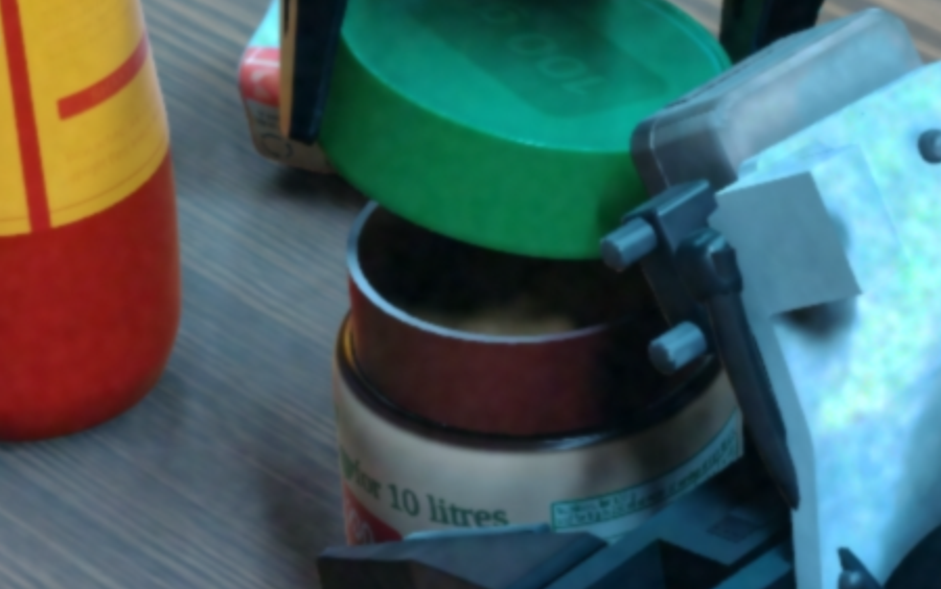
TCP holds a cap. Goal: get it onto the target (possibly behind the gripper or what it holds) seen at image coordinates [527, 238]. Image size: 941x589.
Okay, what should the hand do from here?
Swing the cap's top 14.8 degrees left, pivoting on its bottom. Move the cap 1 mm right and 12 mm to the near side. Then push it straight on.

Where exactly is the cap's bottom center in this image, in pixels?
(513, 150)

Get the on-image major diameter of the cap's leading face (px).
414 px

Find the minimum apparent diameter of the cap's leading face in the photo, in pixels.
197 px

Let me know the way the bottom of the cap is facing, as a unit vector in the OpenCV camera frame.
[-0.20, 0.85, 0.49]

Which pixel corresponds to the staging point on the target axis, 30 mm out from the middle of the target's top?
(517, 79)

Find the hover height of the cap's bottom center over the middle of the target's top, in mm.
10 mm

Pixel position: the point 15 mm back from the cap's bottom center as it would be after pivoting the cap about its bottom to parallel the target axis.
(508, 70)

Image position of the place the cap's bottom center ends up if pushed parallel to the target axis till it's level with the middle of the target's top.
(516, 201)
